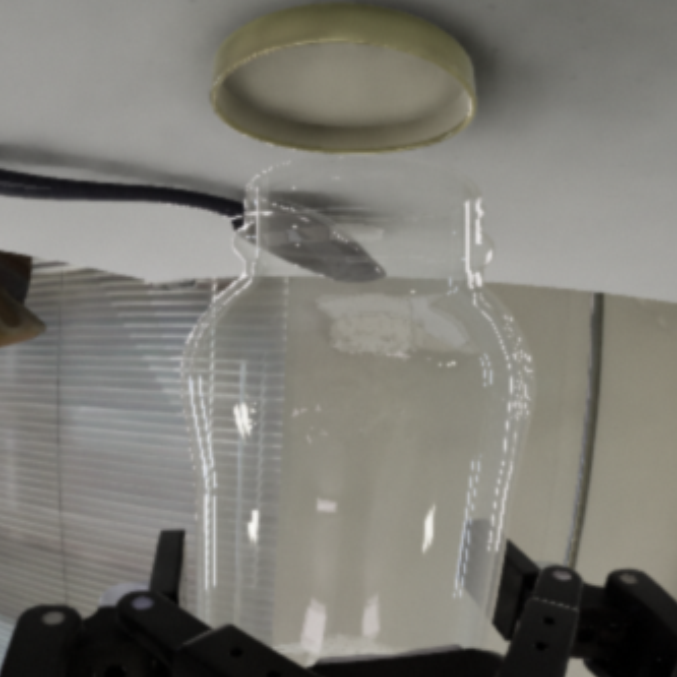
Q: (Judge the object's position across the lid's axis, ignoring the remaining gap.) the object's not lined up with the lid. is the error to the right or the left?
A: to the right

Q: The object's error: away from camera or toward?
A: Away from the camera.
